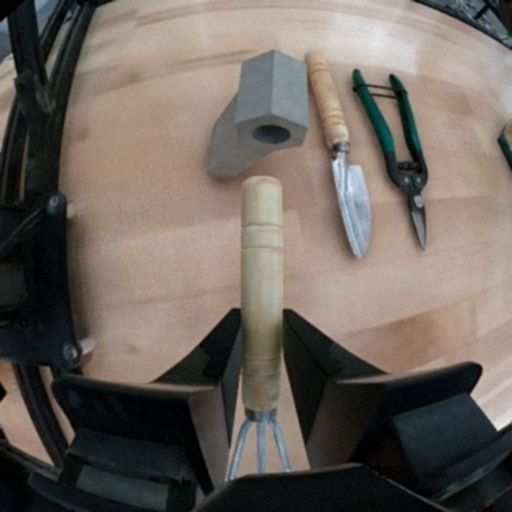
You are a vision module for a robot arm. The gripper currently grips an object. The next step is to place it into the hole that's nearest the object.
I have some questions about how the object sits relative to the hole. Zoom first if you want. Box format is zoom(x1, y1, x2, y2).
zoom(140, 50, 390, 300)
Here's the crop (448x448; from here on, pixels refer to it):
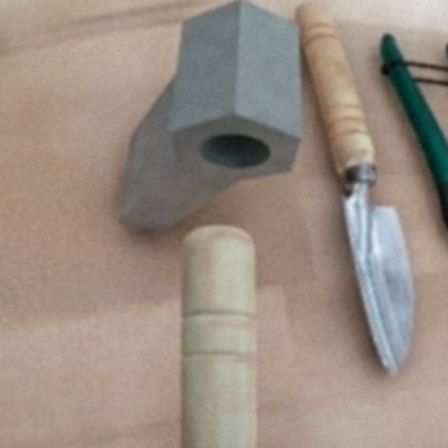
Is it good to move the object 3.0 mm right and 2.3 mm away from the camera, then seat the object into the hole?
Not yet. Tilt the object's rear end 3.5 deg left, pivoting on its leading end. Then make that move, and push it straight in.
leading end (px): (217, 232)
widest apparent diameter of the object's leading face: 64 px
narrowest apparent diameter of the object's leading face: 21 px
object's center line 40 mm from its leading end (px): (217, 404)
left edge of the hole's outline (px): (198, 150)
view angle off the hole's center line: 60.4 deg
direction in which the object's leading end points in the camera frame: [0.00, -1.00, 0.05]
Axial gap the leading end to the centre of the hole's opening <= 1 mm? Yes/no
no
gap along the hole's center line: 23.5 mm
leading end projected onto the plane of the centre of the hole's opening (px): (223, 147)
